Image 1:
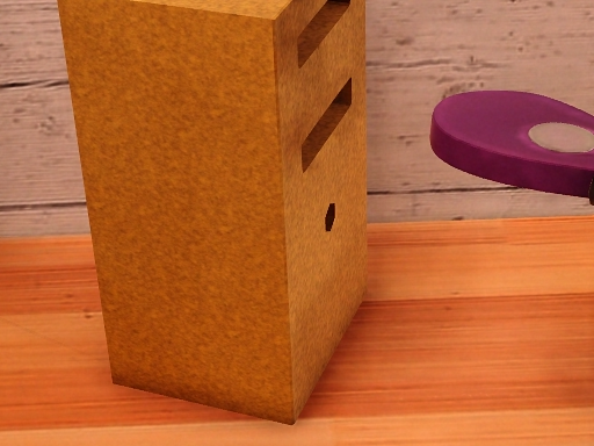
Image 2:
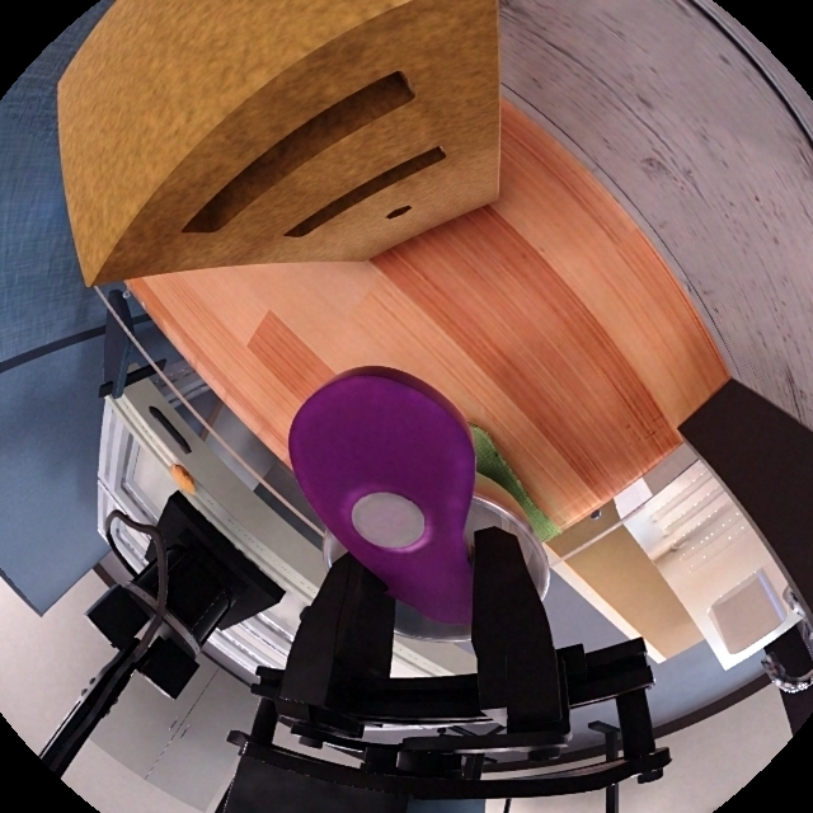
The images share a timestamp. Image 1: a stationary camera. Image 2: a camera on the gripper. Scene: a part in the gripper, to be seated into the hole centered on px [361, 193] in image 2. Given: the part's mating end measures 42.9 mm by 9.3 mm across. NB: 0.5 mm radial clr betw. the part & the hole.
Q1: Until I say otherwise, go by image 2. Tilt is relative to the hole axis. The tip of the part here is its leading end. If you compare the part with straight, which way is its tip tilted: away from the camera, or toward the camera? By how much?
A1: Toward the camera, 3 degrees
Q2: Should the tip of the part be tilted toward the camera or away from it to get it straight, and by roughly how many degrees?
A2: Away from the camera, 3°
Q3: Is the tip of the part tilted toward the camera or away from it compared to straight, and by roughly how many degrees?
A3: Toward the camera, 3°
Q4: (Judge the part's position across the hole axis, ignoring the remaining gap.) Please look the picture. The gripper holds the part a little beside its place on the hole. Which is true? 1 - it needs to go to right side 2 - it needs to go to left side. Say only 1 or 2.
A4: 1
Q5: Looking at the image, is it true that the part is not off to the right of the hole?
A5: Yes
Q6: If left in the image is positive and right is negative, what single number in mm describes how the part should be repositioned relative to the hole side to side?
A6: -22.6 mm
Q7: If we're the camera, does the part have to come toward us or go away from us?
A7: away from us
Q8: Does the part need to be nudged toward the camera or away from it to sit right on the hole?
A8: Away from it
